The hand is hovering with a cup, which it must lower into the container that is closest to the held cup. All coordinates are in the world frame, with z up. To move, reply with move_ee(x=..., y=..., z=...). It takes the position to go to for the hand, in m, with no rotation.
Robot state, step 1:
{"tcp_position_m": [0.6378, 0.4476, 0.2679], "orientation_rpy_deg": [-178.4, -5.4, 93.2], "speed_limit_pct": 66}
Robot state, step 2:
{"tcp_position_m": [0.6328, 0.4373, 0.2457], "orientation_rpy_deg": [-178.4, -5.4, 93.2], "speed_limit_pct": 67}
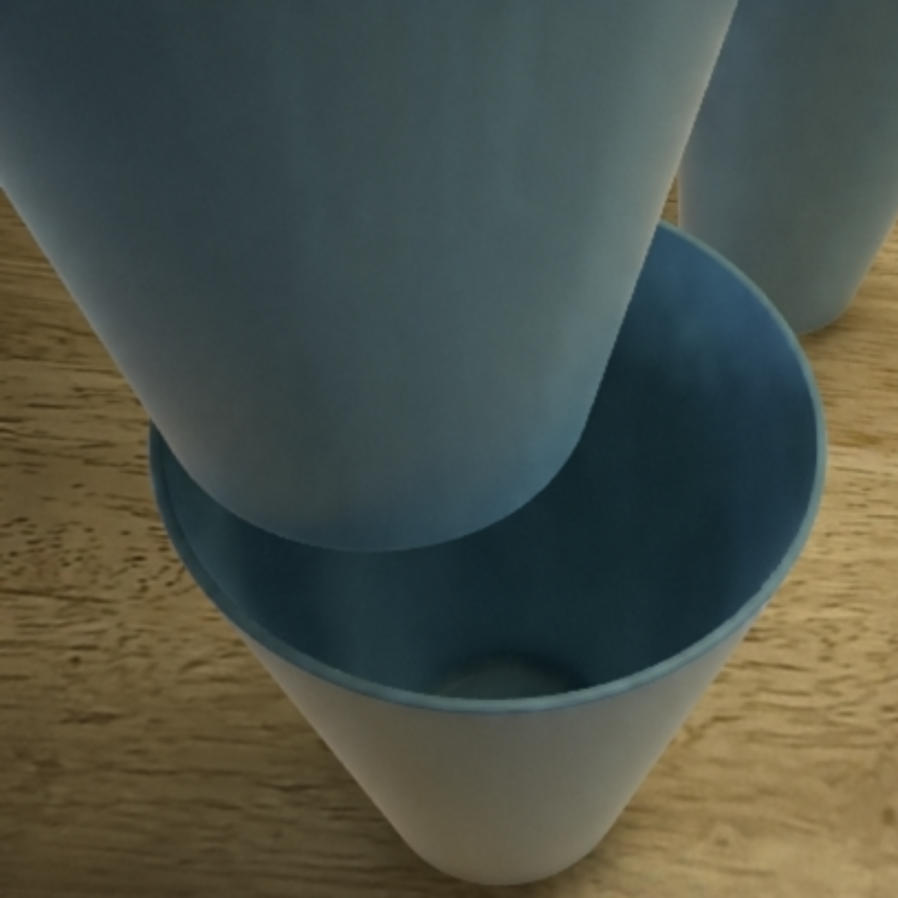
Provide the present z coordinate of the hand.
0.2457
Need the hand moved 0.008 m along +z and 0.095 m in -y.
move_ee(x=0.6328, y=0.3423, z=0.2537)
